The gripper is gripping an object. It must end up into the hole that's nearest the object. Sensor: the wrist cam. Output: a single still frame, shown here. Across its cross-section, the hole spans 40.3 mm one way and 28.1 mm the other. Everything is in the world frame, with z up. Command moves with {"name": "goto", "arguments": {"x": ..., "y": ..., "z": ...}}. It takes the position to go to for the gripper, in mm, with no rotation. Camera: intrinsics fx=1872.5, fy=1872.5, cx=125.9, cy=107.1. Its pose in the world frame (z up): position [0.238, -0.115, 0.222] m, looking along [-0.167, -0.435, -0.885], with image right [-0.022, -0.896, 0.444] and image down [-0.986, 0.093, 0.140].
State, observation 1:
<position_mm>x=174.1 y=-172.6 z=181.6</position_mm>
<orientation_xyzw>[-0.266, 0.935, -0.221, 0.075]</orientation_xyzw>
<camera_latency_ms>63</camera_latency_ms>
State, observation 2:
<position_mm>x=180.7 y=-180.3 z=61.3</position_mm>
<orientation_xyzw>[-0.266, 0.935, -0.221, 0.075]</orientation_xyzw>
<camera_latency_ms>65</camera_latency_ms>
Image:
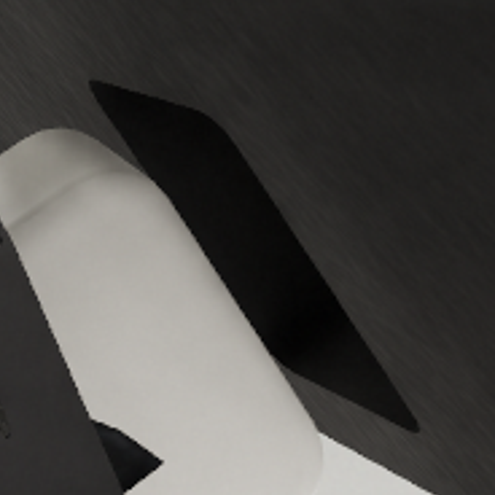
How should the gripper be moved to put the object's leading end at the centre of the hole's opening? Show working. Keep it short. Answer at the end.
Now at x=180.7 y=-180.3 z=61.3
Move by x=2.2 y=-4.8 z=-0.3
x: 180.7 + 2.2 = 182.9
y: -180.3 - 4.8 = -185.1
z: 61.3 - 0.3 = 61.0
Answer: {"name": "goto", "arguments": {"x": 182.9, "y": -185.1, "z": 61.0}}
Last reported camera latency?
65 ms
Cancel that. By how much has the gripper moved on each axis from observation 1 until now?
x=6.6 y=-7.7 z=-120.3
